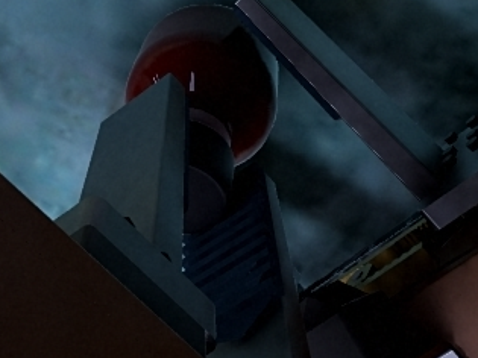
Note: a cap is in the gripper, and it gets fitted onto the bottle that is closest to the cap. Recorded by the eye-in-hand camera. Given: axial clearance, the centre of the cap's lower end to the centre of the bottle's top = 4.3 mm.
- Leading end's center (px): [183, 158]
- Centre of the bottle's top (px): [187, 155]
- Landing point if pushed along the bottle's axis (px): [186, 148]

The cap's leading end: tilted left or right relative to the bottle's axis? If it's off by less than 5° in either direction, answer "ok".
ok

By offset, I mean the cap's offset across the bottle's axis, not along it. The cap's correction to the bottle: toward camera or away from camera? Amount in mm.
Away from camera, 2 mm.

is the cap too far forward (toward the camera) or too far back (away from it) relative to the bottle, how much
too far forward, 2 mm

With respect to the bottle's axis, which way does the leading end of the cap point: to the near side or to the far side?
Near side
